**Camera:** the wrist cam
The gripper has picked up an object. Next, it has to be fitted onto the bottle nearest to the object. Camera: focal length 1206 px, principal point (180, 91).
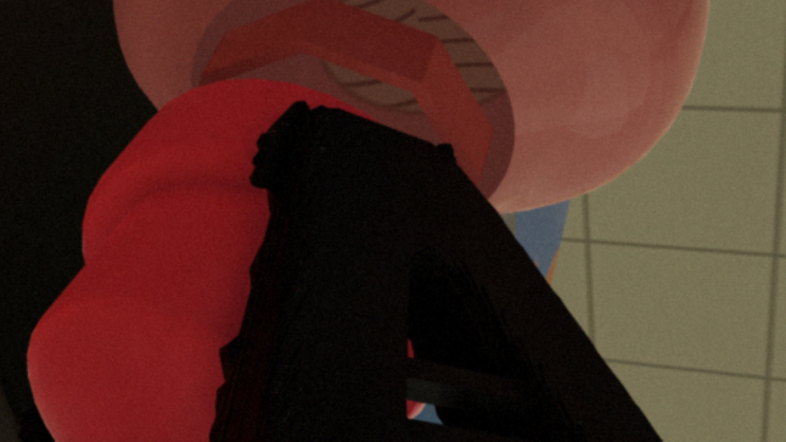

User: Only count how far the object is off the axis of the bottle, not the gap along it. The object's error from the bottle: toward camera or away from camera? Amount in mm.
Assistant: Away from camera, 4.6 mm.
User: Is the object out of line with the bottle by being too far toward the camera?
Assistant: No
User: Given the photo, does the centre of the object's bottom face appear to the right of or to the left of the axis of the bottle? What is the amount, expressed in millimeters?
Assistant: 0.1 mm left
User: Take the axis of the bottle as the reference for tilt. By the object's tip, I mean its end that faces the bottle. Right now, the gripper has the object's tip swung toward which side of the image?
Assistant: Right
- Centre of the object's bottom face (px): (290, 240)
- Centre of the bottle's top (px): (322, 168)
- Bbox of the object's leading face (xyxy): [128, 79, 473, 383]
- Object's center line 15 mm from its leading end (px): (226, 339)
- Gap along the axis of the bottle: 6.4 mm
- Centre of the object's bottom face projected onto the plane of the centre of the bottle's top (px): (308, 197)
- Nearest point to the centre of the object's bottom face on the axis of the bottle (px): (304, 210)
